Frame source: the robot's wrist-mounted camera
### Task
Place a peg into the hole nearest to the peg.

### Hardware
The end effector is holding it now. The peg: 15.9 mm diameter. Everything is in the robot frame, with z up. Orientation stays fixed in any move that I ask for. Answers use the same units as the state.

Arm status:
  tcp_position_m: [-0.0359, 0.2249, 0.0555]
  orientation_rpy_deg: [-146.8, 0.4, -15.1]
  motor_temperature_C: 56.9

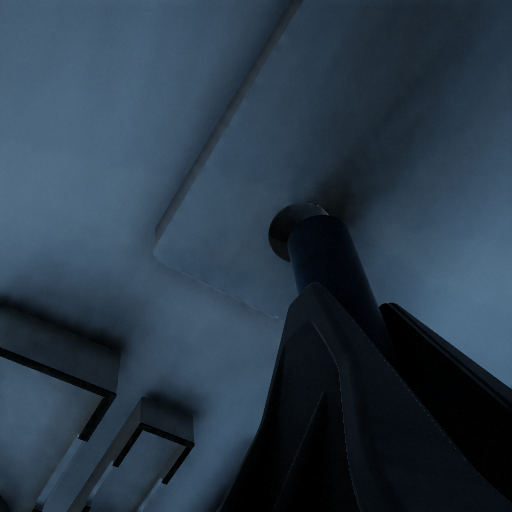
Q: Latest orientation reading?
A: [-146.8, 0.4, -15.1]
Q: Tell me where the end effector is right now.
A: [-0.0359, 0.2249, 0.0555]
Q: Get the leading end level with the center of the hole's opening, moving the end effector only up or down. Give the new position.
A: [-0.0359, 0.2249, 0.0473]
